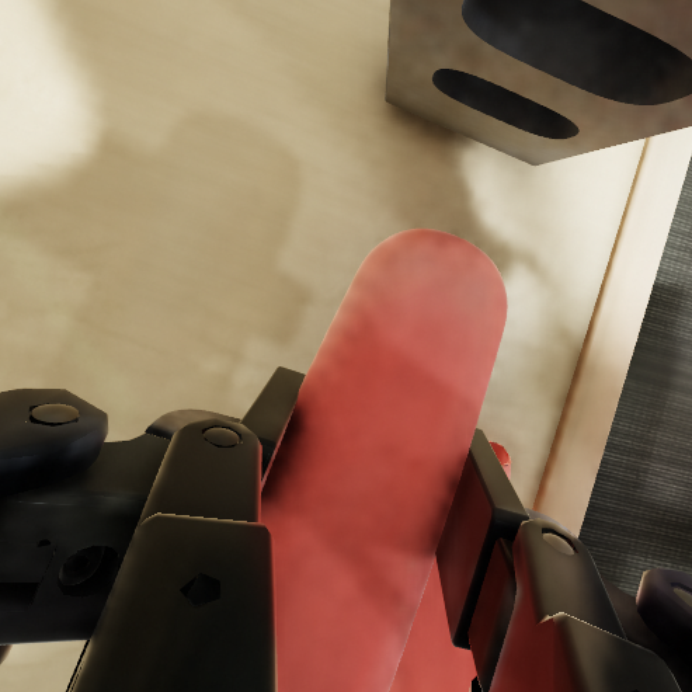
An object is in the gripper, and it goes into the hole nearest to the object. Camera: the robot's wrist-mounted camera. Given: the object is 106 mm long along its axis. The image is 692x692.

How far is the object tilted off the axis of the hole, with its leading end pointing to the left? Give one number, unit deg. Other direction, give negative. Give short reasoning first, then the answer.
Leading end at (455, 235)
50 mm back along its center line: (370, 452)
If it were straight, that would be at (369, 451)
The difference has a component of 1.9 px to the right
At about 4.65 px/mm, that's 1.9 / 4.65 = 0.4 mm
Its tail end leans asin(0.4 / 50) = 0° that way
So: 0
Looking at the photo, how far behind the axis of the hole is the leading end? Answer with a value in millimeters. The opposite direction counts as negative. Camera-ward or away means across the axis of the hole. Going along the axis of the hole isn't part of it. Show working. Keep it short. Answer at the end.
Leading end at (455, 235), hole at (503, 106)
Gap along the axis ≈ 35.0 mm
Pushed straight in, it lands at (510, 94)
Its miss has a component of 13.7 px toward the viewer
Scale that way ≈ 1.34 px/mm
Offset = 13.7 / 1.34 = 10.2 mm
So: -10.2
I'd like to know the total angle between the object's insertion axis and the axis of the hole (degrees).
0
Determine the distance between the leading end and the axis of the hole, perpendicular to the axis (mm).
10.3
